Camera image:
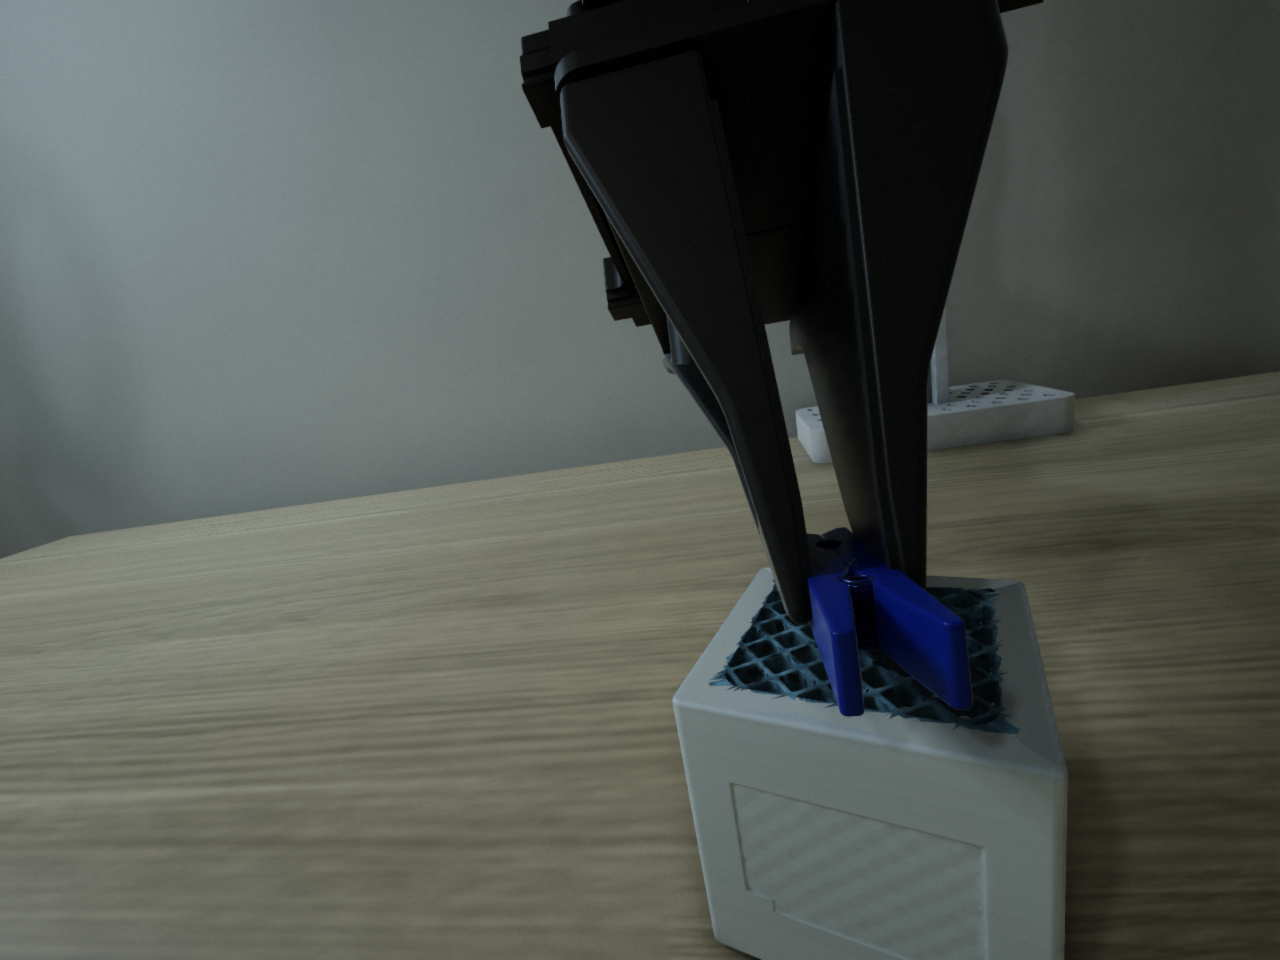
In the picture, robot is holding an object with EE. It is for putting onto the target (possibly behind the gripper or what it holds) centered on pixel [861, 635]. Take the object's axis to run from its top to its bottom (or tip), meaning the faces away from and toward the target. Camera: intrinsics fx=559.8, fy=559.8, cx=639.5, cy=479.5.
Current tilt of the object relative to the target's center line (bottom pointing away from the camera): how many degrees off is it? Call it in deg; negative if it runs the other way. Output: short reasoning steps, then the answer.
If it were straight, the object would be seen about 60° from end-on
It's seen about 70° from end-on
Its top leans 70 - 60 = 10° further from the camera, so its bottom points nearer to the camera
Answer: -10

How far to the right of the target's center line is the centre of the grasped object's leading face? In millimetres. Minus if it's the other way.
-1.4

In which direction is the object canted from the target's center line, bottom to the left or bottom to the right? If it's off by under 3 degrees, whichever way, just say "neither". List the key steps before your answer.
Bottom at (849, 625)
10 mm back along its center line: (840, 546)
If it were straight, that would be at (843, 551)
The difference has a component of 2.7 px to the left
At about 8.74 px/mm, that's 2.7 / 8.74 = 0.3 mm
Its top leans asin(0.3 / 10) = 2° that way, so its bottom points to the right
Answer: neither

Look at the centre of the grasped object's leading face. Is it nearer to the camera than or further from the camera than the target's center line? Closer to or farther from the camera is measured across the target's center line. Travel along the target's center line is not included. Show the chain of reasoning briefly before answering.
Bottom at (849, 625), target at (861, 635)
Gap along the axis ≈ 4.1 mm
Pushed straight on, it lands at (852, 654)
Its miss has a component of 20.0 px nearer to the camera
Scale that way ≈ 4.28 px/mm
Offset = 20.0 / 4.28 = 4.7 mm
Answer: nearer

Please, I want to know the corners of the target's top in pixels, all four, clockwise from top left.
(760, 565), (1025, 578), (1074, 780), (666, 702)

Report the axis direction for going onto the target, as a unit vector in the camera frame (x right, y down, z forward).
[0.17, 0.96, 0.24]

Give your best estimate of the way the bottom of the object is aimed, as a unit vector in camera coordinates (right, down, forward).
[0.14, 0.99, 0.07]

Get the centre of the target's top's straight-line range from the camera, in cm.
8.2 cm
